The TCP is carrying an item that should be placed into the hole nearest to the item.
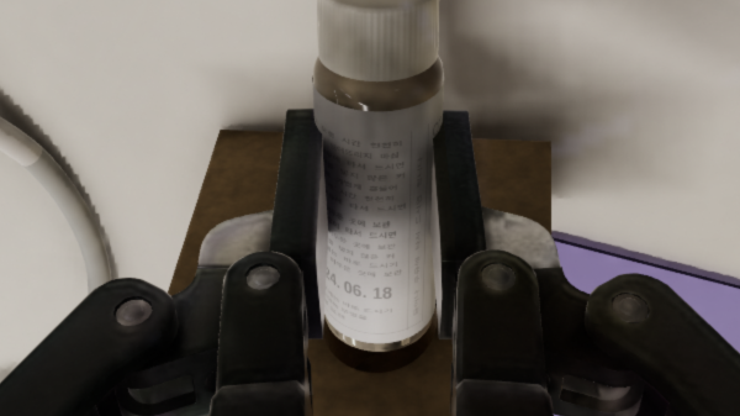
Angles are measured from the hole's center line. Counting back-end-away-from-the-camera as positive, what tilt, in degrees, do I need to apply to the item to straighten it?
-14 degrees
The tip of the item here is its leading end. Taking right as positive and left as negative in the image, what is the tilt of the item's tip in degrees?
-7°
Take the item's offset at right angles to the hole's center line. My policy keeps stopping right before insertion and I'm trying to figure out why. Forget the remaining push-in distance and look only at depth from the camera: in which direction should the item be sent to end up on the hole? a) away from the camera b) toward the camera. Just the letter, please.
a
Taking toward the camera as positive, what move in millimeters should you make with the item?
-1.9 mm
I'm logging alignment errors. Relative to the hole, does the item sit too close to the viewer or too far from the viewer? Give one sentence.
It sits too close to the viewer.
